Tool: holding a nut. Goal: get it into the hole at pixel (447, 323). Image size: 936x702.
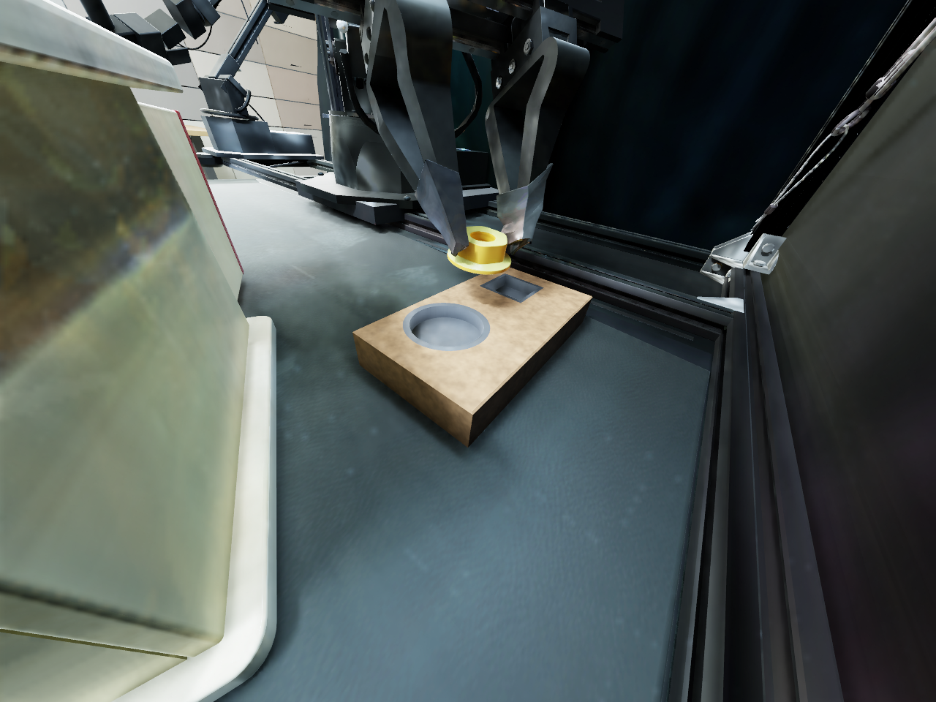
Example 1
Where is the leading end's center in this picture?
(479, 259)

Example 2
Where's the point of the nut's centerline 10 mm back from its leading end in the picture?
(482, 241)

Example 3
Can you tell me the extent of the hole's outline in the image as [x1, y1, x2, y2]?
[409, 305, 483, 346]

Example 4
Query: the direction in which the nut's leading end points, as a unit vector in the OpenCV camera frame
[-0.13, 0.72, 0.68]

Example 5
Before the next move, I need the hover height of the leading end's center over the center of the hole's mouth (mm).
24.9

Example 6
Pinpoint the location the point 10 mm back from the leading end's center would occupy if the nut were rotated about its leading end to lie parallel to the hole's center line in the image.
(481, 240)

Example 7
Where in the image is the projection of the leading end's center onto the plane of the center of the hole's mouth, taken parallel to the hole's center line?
(474, 300)

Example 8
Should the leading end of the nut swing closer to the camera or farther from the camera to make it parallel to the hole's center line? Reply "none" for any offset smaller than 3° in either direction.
Closer

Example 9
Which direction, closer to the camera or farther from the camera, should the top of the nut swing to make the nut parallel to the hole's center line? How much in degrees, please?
5° farther

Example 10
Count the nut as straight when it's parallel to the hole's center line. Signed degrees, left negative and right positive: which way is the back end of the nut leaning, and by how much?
+3°

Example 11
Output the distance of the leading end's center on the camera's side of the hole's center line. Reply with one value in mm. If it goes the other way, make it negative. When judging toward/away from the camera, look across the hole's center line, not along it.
-27.8

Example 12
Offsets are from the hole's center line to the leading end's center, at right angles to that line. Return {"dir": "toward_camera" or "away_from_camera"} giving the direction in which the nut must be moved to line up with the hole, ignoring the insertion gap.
{"dir": "toward_camera"}

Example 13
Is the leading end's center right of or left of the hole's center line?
Right

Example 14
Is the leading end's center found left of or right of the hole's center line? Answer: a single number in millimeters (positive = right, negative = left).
14.2

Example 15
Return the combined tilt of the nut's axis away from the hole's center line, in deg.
6
